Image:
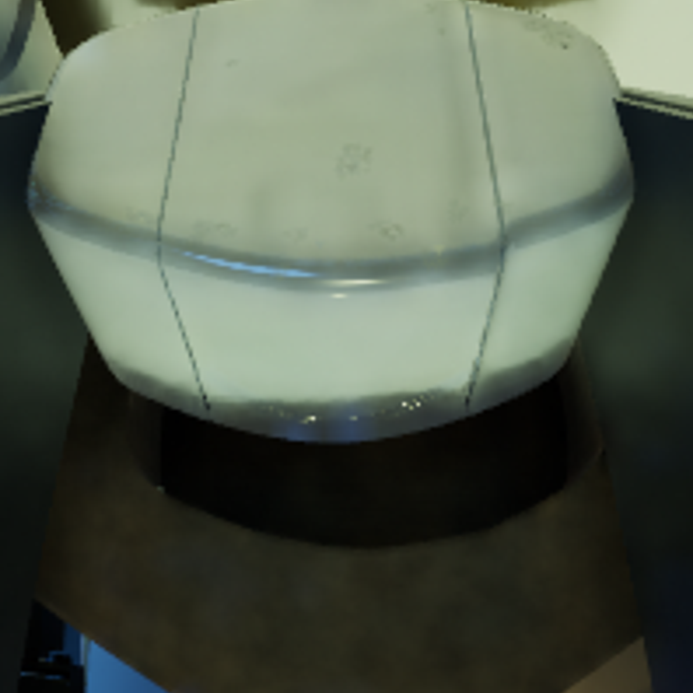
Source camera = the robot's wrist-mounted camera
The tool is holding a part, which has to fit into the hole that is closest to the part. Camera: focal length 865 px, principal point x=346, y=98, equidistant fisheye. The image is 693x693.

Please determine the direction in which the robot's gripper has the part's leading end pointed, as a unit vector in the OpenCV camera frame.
[0.01, 0.70, 0.72]
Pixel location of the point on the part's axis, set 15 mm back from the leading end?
x=331, y=201
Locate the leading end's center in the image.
x=336, y=295
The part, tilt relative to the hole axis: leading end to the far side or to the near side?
Near side
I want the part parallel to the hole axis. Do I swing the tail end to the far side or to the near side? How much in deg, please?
6 deg to the near side
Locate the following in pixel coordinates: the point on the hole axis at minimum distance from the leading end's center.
x=368, y=373
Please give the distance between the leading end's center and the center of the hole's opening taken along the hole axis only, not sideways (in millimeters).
4.1
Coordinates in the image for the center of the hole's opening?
x=367, y=387
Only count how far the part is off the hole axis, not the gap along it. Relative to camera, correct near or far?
Near
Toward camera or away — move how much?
8.0 mm toward the camera.
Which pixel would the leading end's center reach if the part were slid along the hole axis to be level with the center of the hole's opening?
x=336, y=312
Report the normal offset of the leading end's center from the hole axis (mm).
8.6
